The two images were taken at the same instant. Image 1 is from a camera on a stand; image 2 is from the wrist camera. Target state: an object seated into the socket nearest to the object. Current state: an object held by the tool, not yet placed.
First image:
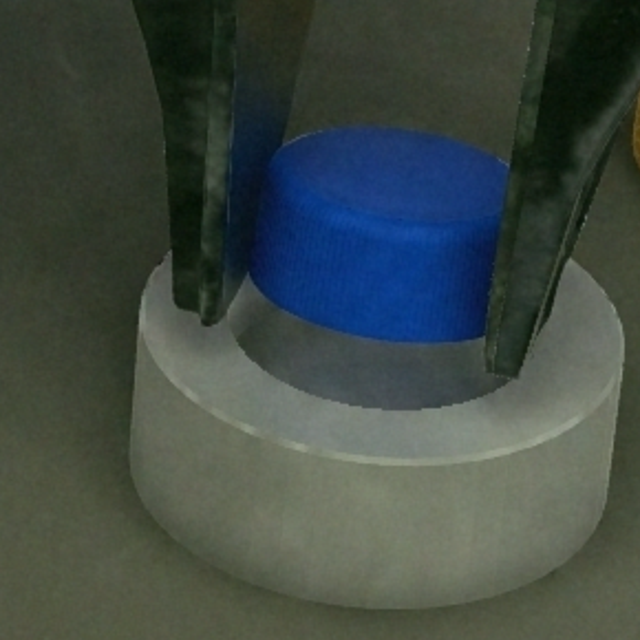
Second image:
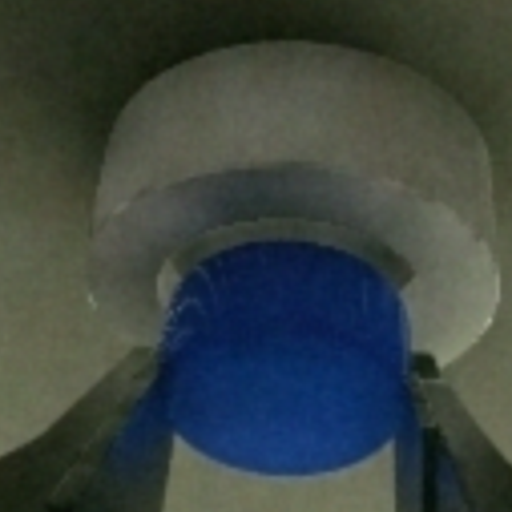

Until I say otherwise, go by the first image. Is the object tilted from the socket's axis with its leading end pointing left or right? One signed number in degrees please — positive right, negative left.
-2.4
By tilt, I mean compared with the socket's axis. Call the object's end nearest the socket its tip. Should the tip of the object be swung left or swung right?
It should be swung right.
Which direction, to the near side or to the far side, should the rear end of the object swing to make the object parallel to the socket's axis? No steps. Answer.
Near side
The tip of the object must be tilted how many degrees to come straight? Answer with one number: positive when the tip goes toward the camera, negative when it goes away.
-10.0°
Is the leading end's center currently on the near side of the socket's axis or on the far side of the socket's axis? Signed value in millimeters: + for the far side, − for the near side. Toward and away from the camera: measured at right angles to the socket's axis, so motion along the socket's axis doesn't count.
0.5
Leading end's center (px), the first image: [386, 284]
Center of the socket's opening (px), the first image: [383, 321]
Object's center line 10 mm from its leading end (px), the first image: [398, 202]
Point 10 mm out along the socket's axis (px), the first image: [391, 246]
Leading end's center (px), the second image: [287, 329]
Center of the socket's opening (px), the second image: [290, 301]
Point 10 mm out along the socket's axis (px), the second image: [286, 367]
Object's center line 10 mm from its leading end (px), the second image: [283, 389]
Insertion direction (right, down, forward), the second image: [0.03, -0.78, 0.63]
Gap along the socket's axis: 4.6 mm
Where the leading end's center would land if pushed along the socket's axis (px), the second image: [289, 299]
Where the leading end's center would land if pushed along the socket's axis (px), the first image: [383, 319]
